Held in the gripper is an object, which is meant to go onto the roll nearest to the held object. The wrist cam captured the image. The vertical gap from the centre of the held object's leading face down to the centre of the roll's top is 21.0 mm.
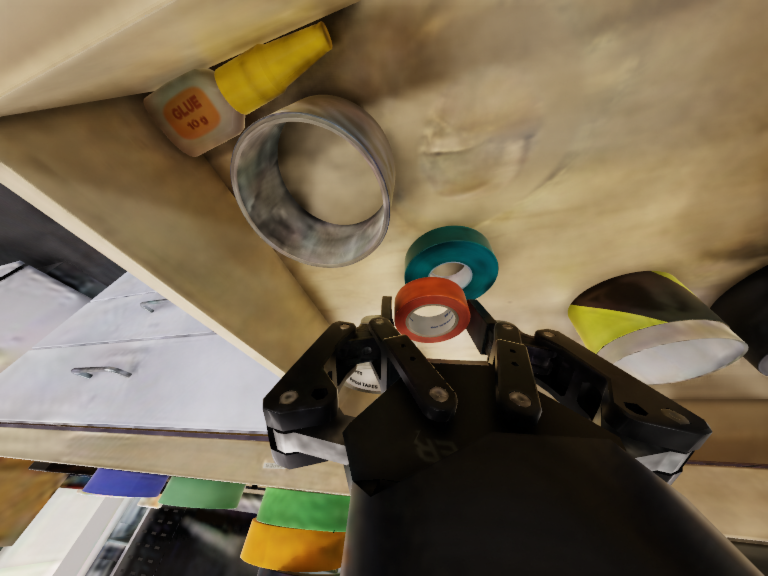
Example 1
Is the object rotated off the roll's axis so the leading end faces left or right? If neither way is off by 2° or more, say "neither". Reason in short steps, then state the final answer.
Leading end at (429, 302)
10 mm back along its center line: (430, 312)
If it were straight, that would be at (429, 313)
The difference has a component of 0.7 px right
At about 1.39 px/mm, that's 0.7 / 1.39 = 0.5 mm
Its back end leans asin(0.5 / 10) = 3° that way, so its leading end points left
Final answer: left
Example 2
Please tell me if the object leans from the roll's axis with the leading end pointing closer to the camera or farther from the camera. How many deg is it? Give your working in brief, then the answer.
If it were straight, the object would be seen about 51° from end-on
It's seen about 47° from end-on
Its back end leans 51 - 47 = 4° closer to the camera, so its leading end points farther from the camera
Final answer: 4° farther
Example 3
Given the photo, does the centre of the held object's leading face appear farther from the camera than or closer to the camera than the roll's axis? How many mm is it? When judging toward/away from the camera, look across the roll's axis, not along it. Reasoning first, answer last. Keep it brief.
Leading end at (429, 302), roll at (449, 278)
Gap along the axis ≈ 21.0 mm
Pushed straight on, it lands at (427, 282)
Its miss has a component of 1.5 px farther from the camera
Scale that way ≈ 0.86 px/mm
Offset = 1.5 / 0.86 = 1.7 mm
Final answer: 1.7 mm farther
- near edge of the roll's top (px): (447, 241)
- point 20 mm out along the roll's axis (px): (453, 297)
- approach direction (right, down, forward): [0.08, -0.73, 0.68]
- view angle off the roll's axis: 46°
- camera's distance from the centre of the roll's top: 18.8 cm
